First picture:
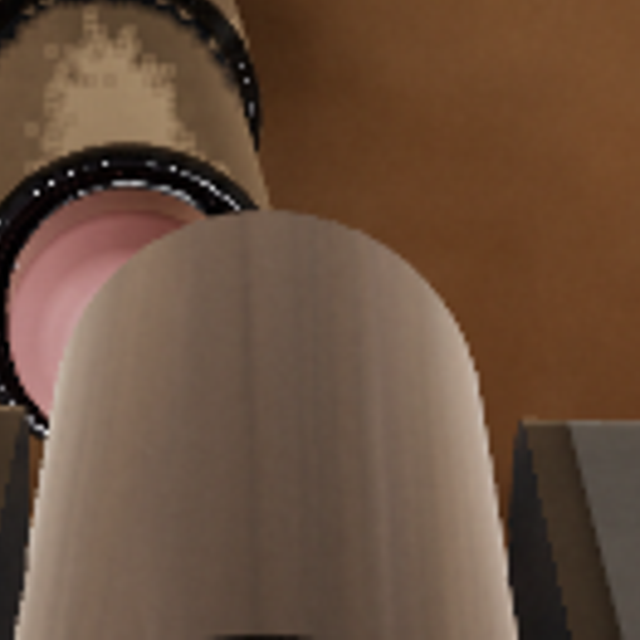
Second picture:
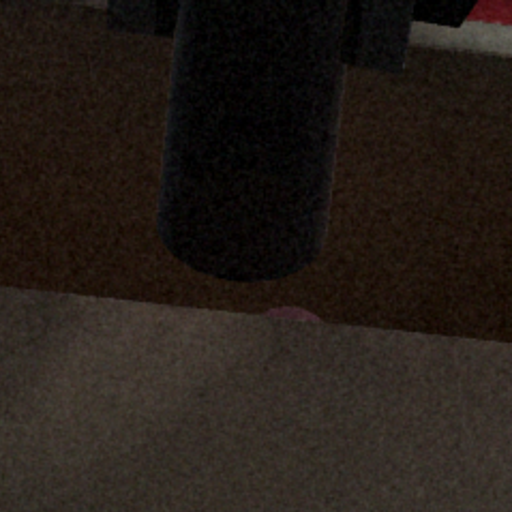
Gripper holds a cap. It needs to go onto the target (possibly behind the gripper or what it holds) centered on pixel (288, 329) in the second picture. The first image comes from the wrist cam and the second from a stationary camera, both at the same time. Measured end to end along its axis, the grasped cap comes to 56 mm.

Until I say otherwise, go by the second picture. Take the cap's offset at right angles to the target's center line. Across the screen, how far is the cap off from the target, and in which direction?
5.4 mm to the left

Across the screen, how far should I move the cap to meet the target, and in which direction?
5.4 mm to the right

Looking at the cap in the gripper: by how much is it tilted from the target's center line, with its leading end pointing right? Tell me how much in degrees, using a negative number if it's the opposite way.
-3

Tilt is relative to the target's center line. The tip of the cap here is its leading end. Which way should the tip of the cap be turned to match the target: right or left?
Right
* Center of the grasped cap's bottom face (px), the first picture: (266, 420)
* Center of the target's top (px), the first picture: (132, 345)
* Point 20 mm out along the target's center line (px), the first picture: (145, 469)
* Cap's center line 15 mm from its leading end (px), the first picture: (266, 525)
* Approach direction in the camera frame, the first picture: [-0.03, -0.09, 1.00]
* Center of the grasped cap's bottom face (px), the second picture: (241, 224)
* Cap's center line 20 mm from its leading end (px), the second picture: (256, 82)
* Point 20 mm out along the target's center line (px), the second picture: (293, 191)
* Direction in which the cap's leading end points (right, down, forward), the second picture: [-0.11, 0.70, 0.71]
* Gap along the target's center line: 15.2 mm
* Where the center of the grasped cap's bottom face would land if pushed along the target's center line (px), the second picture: (238, 329)
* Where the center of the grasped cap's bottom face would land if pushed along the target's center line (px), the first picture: (247, 329)

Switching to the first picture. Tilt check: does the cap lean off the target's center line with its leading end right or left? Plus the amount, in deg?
3° right

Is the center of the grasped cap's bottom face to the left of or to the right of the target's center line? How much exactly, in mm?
5.4 mm right

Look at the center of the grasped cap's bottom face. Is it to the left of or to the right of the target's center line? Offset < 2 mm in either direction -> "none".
Right
